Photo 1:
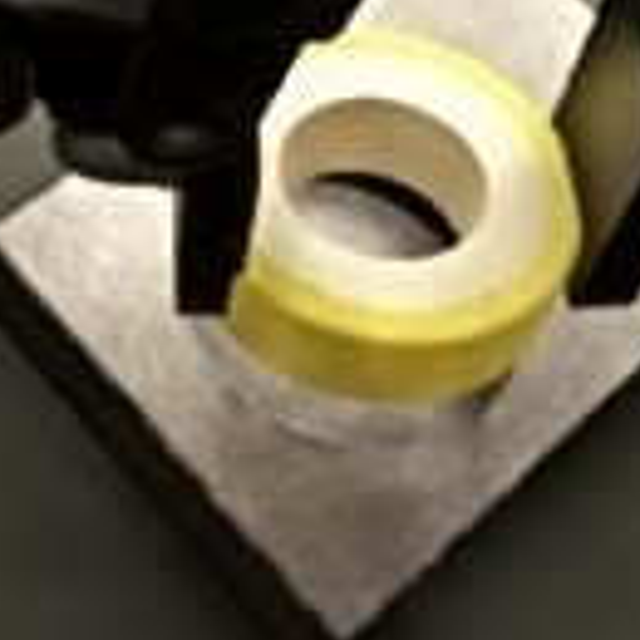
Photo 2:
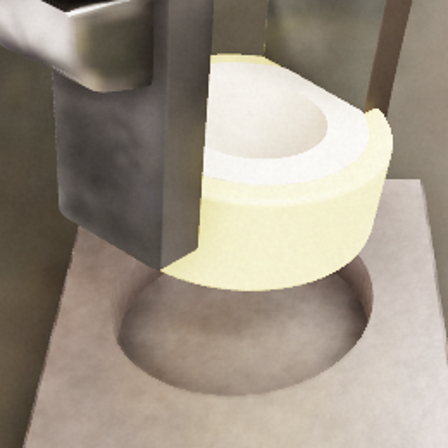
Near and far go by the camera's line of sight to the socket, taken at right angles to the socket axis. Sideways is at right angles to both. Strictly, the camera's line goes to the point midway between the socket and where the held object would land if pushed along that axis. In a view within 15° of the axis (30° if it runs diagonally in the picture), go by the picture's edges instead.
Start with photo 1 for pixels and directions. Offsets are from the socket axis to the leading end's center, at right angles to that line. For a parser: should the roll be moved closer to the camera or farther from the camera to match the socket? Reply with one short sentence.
It should be moved farther from the camera.
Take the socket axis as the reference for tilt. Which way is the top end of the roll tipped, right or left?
It's tipped left.
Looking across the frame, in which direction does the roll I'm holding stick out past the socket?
To the left.
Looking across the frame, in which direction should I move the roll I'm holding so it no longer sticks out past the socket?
To the right.
